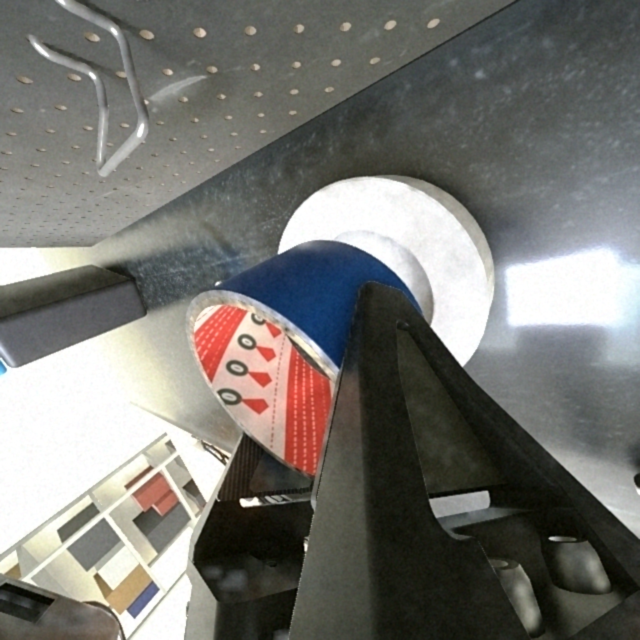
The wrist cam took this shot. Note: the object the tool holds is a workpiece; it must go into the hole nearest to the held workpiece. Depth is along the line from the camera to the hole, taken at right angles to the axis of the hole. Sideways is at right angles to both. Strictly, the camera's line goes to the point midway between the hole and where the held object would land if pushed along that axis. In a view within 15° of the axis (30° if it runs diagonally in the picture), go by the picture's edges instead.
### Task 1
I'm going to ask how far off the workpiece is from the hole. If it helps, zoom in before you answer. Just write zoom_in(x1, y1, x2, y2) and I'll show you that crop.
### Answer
zoom_in(220, 100, 600, 480)
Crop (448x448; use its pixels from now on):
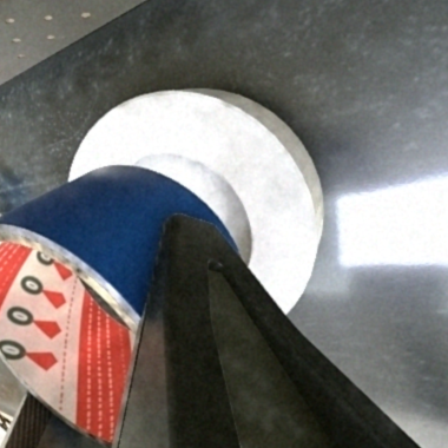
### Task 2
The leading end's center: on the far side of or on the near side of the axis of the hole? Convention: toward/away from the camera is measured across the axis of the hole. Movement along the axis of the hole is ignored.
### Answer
near side
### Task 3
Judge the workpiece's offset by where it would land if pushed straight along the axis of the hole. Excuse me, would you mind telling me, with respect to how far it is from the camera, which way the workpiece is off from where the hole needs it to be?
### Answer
Too near the camera
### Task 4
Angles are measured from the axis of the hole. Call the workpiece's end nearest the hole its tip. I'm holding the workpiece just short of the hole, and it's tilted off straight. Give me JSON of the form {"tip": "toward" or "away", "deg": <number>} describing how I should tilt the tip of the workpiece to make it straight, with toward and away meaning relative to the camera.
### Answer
{"tip": "away", "deg": 4}
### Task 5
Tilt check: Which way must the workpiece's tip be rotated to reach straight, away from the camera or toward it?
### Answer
The tip must be rotated 4° away from the camera.
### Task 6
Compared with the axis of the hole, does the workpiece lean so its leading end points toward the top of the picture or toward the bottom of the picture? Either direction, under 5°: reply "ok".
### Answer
ok
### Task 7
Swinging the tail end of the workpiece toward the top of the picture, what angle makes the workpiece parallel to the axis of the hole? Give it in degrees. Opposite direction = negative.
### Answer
3
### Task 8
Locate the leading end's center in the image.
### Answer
(138, 269)
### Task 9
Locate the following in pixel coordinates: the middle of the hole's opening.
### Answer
(165, 237)
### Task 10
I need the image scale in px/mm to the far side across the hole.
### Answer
1.6
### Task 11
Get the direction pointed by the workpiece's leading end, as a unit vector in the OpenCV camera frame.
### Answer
[0.56, -0.49, 0.67]
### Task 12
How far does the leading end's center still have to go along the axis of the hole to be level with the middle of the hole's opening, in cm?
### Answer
4.2 cm
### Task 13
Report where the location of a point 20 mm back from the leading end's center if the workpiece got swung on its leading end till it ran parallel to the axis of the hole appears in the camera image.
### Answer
(109, 295)
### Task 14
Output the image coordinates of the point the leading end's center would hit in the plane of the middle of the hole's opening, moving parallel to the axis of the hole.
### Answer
(181, 231)
